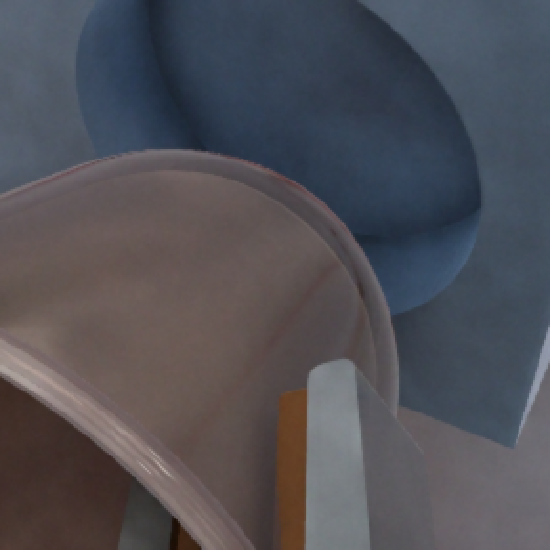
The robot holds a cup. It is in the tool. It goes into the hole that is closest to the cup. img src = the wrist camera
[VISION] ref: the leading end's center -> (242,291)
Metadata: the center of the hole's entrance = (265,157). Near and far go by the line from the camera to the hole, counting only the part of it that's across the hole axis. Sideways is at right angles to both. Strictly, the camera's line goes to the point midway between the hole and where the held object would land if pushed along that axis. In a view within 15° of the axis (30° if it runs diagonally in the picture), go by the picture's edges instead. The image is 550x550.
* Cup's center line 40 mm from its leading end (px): (82,481)
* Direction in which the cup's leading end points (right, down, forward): [0.41, -0.48, 0.77]
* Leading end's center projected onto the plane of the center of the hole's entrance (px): (266,256)
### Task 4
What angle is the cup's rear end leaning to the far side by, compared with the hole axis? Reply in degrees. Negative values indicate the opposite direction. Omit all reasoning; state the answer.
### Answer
-14
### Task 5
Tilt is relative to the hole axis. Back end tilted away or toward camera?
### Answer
toward
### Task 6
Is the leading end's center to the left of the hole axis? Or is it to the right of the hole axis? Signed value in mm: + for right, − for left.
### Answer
7.7
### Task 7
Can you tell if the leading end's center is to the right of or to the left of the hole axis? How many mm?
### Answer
Right, 7.7 mm
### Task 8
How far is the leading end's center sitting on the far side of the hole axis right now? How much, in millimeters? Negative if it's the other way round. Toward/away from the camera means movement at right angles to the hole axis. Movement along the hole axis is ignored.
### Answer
16.0
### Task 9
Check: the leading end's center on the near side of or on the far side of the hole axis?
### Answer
Far side
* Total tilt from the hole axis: 14°
